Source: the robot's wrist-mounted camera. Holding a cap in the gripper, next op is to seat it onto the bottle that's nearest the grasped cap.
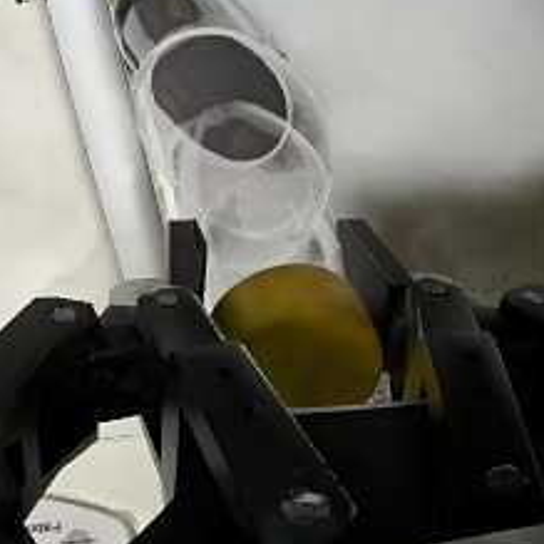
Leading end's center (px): [285, 333]
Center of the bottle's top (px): [282, 284]
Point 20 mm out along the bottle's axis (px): [301, 342]
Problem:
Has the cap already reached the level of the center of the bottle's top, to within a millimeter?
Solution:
No
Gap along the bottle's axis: 5.2 mm
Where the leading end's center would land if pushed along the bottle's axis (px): [280, 318]
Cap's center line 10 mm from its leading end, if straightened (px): [294, 362]
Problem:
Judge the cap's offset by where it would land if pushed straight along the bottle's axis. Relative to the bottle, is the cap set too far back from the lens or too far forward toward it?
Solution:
Too far back from the lens, 8.7 mm.
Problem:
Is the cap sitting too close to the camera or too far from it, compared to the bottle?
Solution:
Too far
